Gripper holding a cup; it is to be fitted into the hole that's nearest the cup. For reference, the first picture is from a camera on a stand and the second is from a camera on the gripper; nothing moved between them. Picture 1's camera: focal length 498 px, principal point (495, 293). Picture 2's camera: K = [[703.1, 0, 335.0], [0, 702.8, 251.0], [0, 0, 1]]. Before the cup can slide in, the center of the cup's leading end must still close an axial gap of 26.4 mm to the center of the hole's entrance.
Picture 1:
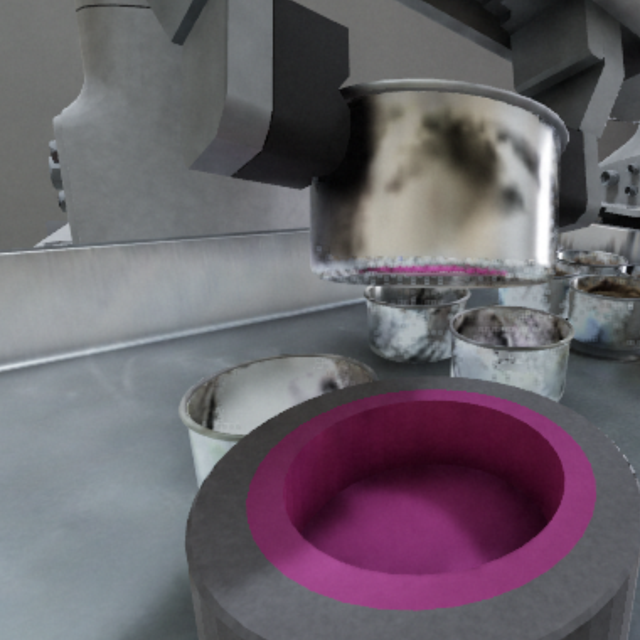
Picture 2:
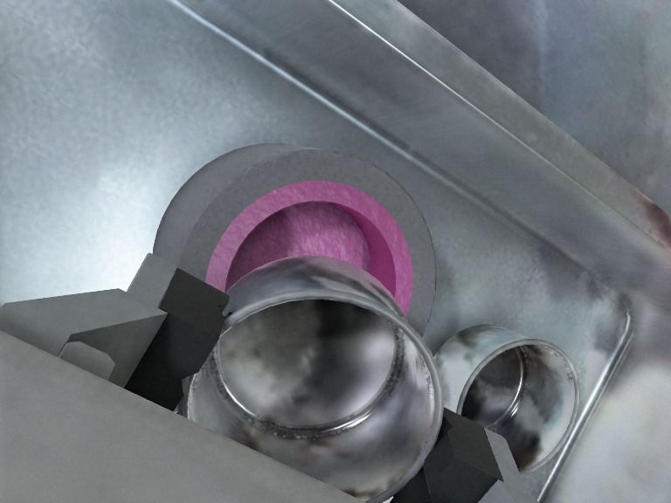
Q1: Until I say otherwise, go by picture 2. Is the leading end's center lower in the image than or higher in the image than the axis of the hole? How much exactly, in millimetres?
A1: Lower, 3.8 mm

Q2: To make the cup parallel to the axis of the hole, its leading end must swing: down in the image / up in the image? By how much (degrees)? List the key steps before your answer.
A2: Leading end at (307, 348)
20 mm back along its center line: (311, 401)
If it were straight, that would be at (347, 385)
The difference has a component of 13.7 px down in the image
At about 5.65 px/mm, that's 13.7 / 5.65 = 2.4 mm
Its tail end leans asin(2.4 / 20) = 7° that way, so its leading end points up in the image
Answer: Down, 7°

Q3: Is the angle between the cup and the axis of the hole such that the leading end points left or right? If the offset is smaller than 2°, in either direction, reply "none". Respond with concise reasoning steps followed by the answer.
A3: Leading end at (307, 348)
20 mm back along its center line: (311, 401)
If it were straight, that would be at (347, 385)
The difference has a component of 33.6 px left
At about 5.68 px/mm, that's 33.6 / 5.68 = 5.9 mm
Its tail end leans asin(5.9 / 20) = 17° that way, so its leading end points right
Answer: Right
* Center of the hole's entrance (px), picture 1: (429, 464)
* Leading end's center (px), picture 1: (436, 282)
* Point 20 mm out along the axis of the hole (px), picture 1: (431, 345)
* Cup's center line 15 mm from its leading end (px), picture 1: (437, 192)
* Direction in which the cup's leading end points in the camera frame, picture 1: [-0.01, 1.00, -0.05]
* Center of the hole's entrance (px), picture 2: (314, 291)
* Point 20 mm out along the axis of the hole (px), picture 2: (347, 314)
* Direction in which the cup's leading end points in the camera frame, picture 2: [-0.08, -0.32, 0.95]
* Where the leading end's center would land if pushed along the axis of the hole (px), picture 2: (268, 312)
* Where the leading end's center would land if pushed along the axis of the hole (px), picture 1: (434, 425)

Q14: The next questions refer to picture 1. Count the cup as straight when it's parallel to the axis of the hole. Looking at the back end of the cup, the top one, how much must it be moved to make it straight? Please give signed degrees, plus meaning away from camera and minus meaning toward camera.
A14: -19°

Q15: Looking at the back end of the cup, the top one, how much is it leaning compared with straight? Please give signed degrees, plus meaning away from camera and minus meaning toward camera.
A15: +19°
